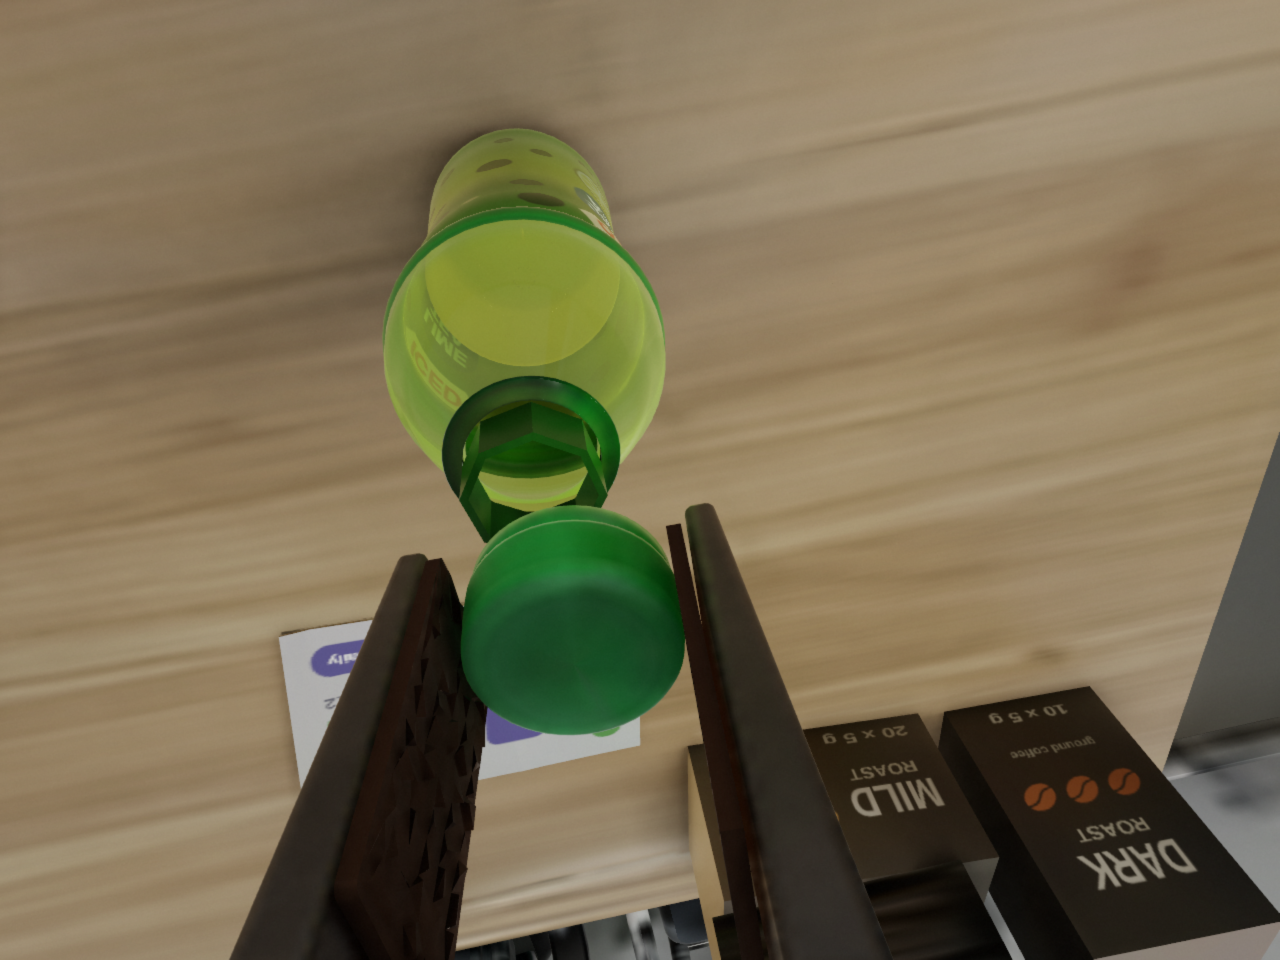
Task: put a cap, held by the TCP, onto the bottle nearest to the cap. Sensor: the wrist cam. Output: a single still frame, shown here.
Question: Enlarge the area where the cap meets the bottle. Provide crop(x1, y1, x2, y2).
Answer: crop(430, 320, 850, 740)
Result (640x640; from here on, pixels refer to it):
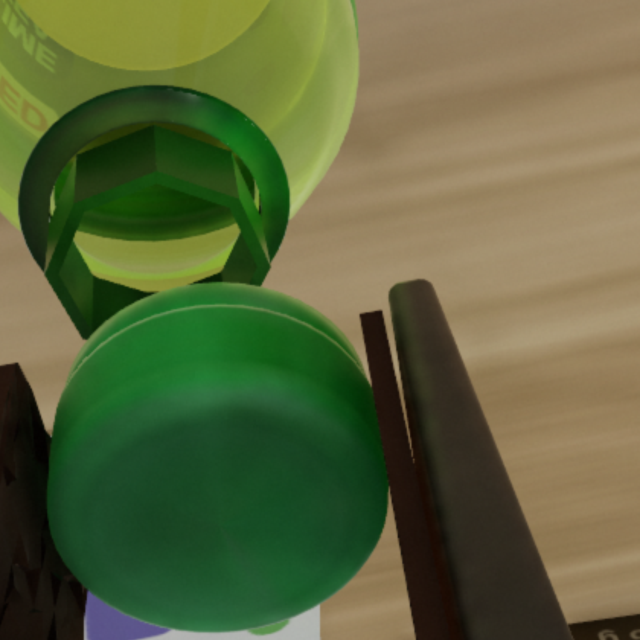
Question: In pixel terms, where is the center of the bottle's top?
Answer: [158, 270]
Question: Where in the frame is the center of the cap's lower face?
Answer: [218, 409]
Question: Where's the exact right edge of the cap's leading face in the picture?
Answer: [369, 400]
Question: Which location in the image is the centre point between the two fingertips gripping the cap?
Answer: [220, 439]
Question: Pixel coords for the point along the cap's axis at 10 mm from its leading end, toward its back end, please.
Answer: [219, 481]
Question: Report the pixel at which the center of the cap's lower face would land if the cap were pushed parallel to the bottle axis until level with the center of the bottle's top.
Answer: [204, 277]
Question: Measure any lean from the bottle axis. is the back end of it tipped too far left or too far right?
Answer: left
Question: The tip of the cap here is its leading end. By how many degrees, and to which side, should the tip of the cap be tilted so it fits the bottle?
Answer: 3° to the left
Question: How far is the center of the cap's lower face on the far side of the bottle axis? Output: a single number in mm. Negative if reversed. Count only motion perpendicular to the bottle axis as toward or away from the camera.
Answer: 1
